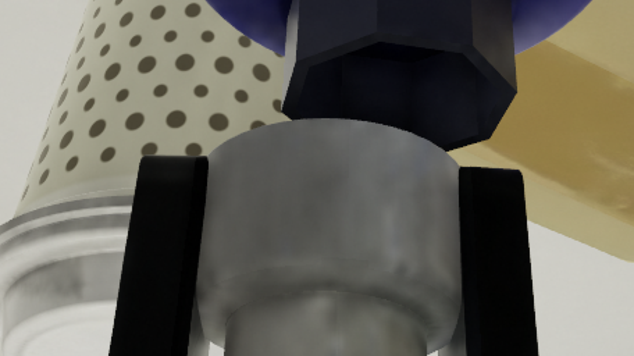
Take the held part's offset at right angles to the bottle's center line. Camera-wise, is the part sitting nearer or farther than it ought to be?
farther

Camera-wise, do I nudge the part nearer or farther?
nearer

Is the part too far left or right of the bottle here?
left

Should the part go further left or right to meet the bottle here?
right
